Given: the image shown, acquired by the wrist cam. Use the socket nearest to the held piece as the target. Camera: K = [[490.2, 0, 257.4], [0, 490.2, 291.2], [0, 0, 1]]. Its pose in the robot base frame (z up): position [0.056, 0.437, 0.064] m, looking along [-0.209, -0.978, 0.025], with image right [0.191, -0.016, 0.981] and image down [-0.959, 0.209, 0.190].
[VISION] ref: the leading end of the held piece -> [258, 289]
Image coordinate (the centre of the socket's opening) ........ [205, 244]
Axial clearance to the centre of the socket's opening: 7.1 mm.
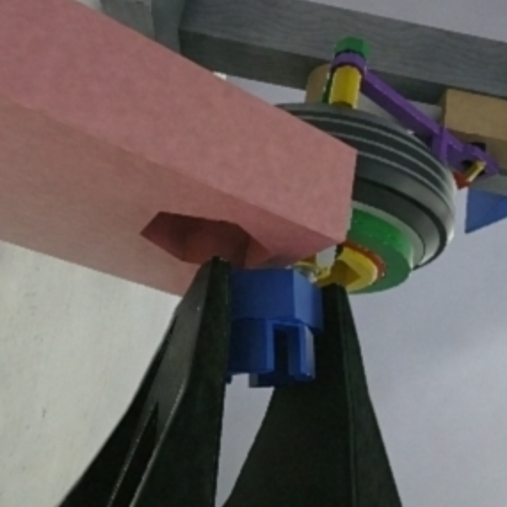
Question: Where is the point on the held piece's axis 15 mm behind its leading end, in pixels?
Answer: [259, 344]
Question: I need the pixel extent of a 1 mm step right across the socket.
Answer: 3.9
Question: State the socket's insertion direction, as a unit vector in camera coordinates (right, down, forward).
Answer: [0.17, -0.93, 0.31]
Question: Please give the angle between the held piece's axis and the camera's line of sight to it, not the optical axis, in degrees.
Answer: 70 degrees
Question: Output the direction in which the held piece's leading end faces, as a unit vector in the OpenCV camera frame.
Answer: [-0.01, -0.94, 0.33]
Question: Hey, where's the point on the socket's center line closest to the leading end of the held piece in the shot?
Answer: [200, 270]
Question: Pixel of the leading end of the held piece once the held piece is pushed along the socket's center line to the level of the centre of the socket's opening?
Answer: [263, 264]
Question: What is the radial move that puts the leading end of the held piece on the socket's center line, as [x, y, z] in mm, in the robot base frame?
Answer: [3.0, 5.2, -15.5]
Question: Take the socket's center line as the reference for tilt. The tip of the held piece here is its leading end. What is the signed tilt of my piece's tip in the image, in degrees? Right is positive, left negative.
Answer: -10°
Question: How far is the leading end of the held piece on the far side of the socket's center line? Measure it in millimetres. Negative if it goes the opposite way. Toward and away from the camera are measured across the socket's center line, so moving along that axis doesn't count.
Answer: 5.5
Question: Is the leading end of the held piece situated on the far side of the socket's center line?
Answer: Yes
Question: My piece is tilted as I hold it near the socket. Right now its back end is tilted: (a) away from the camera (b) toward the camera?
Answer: b
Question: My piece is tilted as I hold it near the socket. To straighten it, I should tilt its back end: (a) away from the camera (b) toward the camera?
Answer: a
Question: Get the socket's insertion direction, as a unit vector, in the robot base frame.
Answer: [0.86, -0.50, 0.00]
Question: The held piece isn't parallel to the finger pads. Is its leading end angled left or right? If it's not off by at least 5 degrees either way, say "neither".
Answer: neither
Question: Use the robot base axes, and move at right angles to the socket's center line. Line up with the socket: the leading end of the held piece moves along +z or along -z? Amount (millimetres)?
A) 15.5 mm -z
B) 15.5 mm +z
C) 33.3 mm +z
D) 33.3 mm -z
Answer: A
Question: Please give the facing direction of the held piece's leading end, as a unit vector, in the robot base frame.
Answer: [0.83, -0.52, -0.18]
